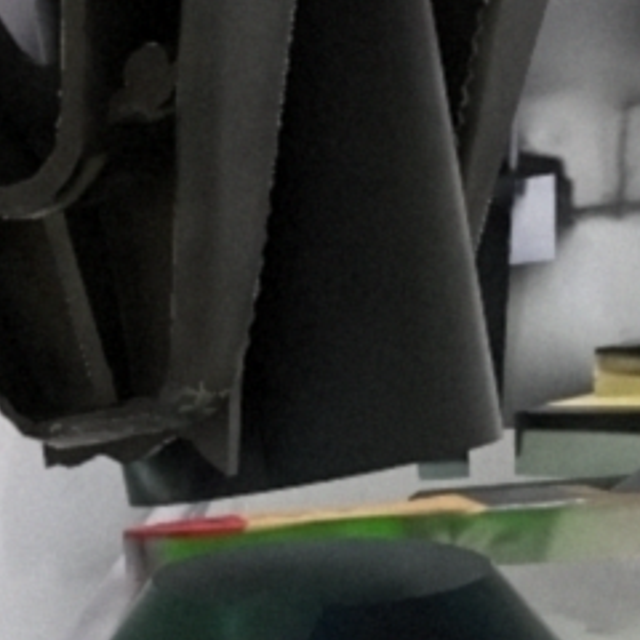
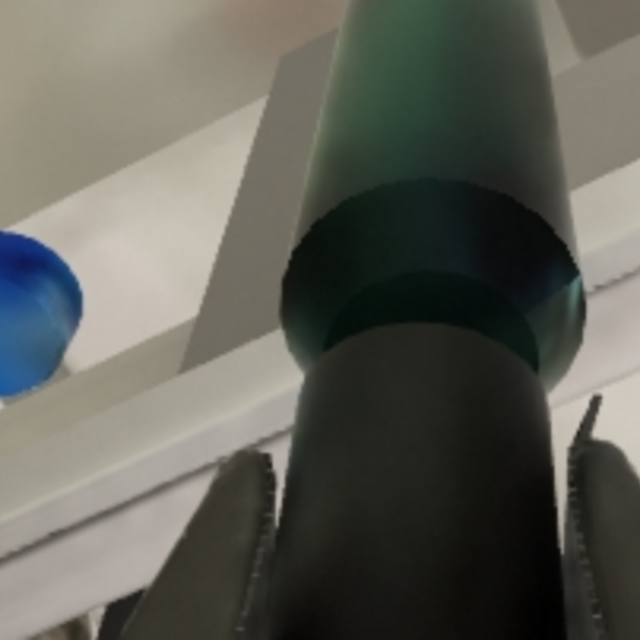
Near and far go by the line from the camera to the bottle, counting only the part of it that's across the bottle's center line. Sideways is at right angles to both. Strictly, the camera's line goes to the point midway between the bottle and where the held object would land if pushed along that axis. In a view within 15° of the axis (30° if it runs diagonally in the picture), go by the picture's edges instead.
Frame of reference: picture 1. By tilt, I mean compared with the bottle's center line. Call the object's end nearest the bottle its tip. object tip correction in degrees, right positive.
-7

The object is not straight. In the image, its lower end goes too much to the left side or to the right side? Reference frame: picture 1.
right

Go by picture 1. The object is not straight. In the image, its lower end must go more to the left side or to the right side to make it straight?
left

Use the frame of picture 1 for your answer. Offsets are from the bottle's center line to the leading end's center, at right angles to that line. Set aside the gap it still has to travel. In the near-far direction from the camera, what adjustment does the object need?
Move it nearer the camera.

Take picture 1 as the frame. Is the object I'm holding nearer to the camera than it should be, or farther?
It's farther than it should be.

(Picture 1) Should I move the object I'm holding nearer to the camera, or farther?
I should move it nearer.

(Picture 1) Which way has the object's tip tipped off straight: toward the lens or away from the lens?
Toward the lens, by 4°.

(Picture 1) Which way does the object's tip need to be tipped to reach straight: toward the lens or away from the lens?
Away from the lens, by 4°.

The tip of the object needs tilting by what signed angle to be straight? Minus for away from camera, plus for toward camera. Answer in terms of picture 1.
-4°
